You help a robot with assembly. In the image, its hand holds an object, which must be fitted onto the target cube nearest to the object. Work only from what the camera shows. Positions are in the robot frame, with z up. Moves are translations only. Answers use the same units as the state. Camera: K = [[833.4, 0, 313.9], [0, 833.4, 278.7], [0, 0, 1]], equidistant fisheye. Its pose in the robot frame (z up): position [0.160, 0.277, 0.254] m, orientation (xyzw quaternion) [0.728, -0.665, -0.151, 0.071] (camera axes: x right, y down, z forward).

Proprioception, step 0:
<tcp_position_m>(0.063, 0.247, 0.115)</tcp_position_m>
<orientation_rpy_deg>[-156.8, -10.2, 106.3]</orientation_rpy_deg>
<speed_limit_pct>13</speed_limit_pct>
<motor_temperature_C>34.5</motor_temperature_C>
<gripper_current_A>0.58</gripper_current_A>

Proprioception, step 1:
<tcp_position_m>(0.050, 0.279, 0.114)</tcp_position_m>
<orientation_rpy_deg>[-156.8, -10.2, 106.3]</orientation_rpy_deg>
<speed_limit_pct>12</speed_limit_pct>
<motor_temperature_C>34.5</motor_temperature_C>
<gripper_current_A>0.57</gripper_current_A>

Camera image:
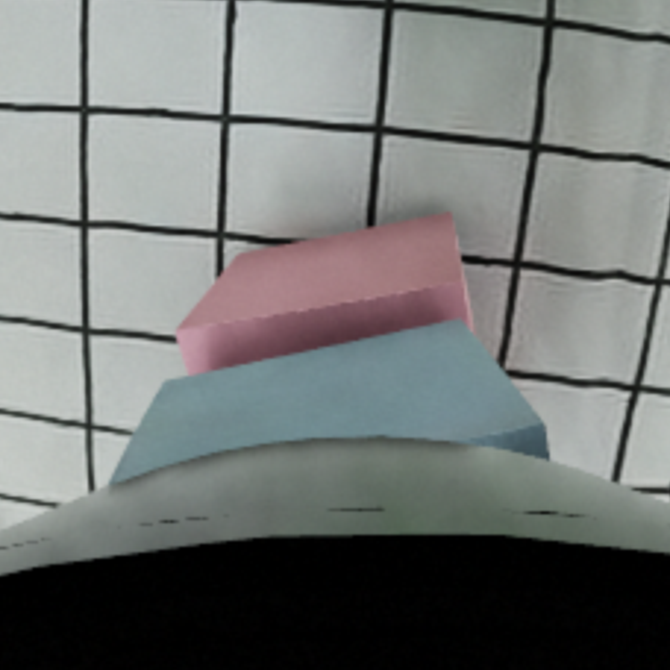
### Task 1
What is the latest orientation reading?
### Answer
[-156.8, -10.2, 106.3]
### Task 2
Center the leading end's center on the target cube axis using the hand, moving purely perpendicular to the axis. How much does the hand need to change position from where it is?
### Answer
(0.007, 0.001, 0.000)
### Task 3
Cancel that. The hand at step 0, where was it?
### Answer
(0.063, 0.247, 0.115)
